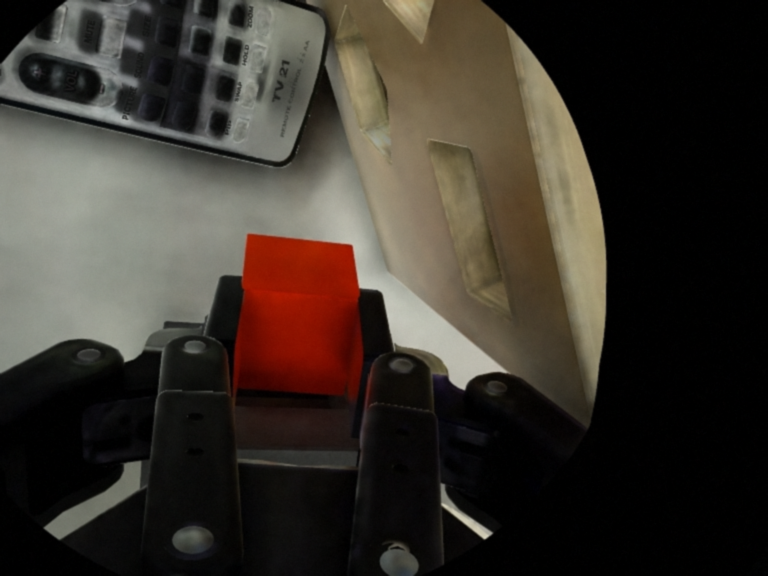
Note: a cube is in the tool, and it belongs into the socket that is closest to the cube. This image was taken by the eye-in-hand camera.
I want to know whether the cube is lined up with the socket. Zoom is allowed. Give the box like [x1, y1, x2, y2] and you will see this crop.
[180, 180, 450, 450]
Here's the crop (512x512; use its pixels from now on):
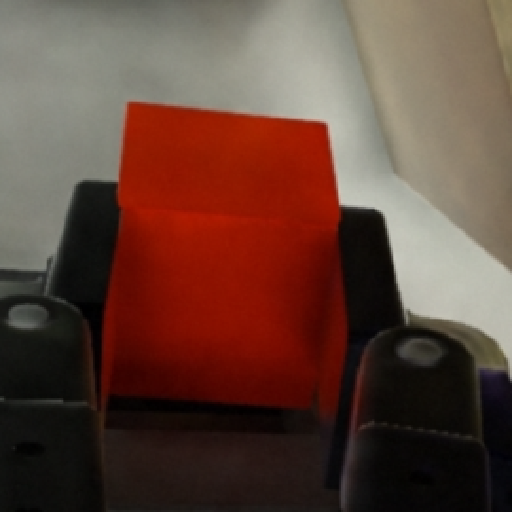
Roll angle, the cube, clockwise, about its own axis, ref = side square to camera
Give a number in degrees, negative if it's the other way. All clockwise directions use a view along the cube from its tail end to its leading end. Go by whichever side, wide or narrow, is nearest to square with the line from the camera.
-5
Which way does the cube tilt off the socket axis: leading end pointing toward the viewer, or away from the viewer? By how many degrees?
Away, 17°
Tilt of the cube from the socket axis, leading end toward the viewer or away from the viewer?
Away
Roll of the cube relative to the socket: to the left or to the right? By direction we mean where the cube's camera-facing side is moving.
Left
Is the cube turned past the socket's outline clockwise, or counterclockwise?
clockwise
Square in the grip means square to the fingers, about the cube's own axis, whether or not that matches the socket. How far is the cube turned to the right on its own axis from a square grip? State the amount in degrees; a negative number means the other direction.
2
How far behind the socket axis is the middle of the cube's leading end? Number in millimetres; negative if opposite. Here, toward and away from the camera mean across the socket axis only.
-3
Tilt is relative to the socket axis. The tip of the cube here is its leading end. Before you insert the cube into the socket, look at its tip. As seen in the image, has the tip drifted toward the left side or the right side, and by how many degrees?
The left side, 2 degrees
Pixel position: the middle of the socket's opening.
(202, 389)
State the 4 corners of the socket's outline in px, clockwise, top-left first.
(94, 348), (287, 357), (322, 435), (101, 428)
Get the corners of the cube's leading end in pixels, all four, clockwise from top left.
(111, 273), (299, 290), (310, 411), (98, 395)
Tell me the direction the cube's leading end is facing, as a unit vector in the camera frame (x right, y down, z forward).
[-0.18, 0.85, 0.49]
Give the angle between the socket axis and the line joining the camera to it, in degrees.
69°
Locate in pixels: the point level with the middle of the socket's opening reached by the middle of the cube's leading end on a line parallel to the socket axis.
(200, 396)
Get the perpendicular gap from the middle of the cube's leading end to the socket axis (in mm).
3 mm
